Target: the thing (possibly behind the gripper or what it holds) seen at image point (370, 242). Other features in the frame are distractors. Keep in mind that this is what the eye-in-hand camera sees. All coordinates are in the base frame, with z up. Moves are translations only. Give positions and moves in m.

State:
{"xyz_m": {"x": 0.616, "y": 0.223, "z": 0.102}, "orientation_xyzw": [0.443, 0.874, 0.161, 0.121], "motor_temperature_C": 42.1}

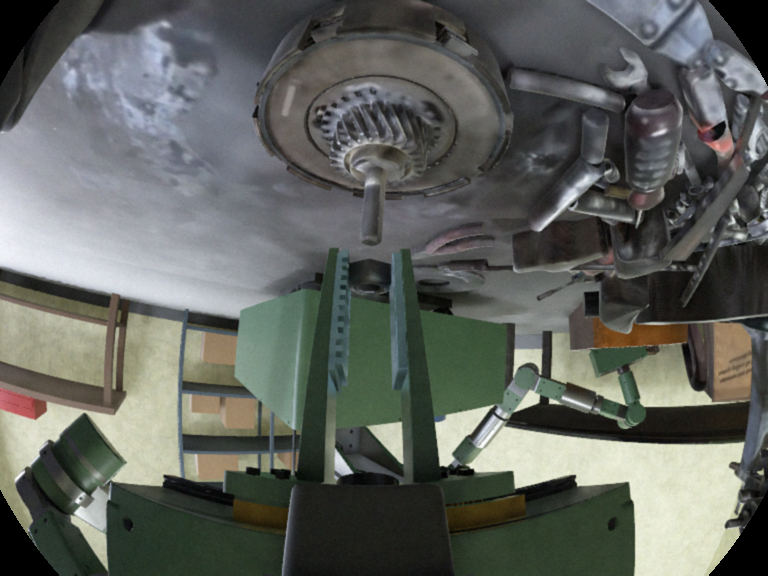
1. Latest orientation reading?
[0.443, 0.874, 0.161, 0.121]

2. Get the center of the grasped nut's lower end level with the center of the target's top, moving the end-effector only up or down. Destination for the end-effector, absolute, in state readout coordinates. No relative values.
{"x": 0.616, "y": 0.223, "z": 0.091}
